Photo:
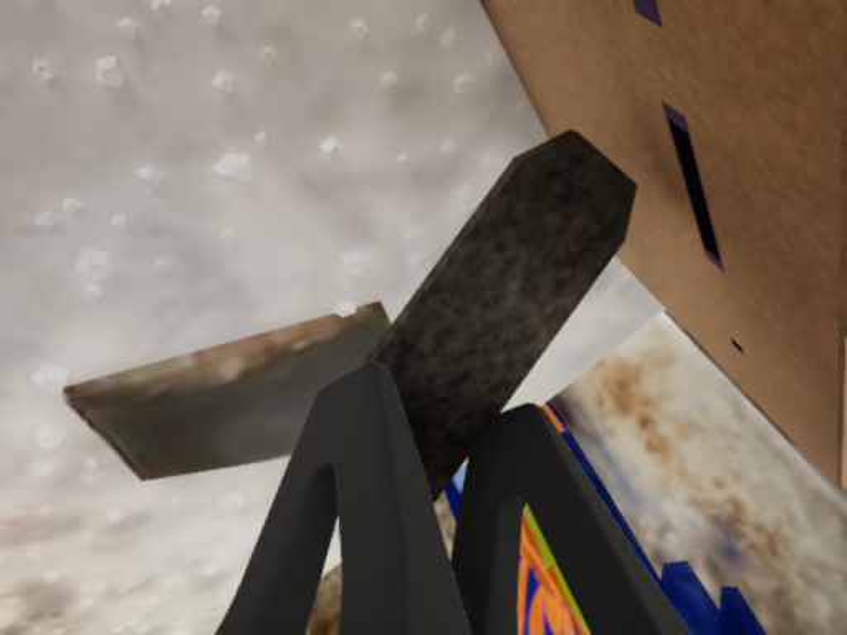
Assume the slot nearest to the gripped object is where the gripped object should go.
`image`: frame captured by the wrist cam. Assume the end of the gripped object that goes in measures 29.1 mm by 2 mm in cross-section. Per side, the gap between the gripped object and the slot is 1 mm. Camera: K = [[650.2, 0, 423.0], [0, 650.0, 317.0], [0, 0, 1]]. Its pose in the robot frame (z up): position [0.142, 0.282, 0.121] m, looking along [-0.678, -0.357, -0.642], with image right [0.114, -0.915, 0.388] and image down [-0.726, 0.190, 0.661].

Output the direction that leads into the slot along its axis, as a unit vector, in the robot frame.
[0.62, -0.79, 0.00]

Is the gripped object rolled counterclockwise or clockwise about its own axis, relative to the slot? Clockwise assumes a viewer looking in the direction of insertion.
Counterclockwise

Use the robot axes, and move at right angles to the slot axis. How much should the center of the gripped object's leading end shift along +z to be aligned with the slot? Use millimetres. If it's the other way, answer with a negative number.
13

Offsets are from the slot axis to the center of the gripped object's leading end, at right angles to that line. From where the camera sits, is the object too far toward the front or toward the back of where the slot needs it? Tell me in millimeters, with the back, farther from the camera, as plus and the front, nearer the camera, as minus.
+4 mm

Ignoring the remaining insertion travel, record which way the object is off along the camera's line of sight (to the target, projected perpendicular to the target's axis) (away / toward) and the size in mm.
Away, 4 mm

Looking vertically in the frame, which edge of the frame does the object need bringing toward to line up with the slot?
The bottom edge

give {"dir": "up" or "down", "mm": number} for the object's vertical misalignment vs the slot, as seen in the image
{"dir": "up", "mm": 13}

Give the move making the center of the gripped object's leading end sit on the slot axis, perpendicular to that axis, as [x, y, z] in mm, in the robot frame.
[-3.9, -3.0, 12.5]

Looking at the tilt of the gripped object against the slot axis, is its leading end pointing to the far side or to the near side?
Near side

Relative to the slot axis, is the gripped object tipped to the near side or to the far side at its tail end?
Far side

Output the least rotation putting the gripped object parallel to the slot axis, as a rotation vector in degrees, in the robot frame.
[-8, -6, -15]

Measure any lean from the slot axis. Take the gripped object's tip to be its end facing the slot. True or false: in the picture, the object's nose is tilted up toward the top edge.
True

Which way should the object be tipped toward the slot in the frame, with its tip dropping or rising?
dropping

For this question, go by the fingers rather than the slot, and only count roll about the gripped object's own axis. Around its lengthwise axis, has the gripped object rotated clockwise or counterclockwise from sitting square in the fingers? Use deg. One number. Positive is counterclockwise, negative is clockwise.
1

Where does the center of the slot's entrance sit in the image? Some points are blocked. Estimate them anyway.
(697, 198)

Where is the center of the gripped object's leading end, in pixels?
(605, 157)

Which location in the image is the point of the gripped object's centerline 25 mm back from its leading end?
(508, 290)

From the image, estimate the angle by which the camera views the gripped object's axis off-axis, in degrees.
83 degrees

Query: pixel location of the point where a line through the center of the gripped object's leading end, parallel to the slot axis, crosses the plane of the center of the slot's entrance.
(637, 133)

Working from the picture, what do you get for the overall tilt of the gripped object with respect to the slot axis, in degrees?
18 degrees
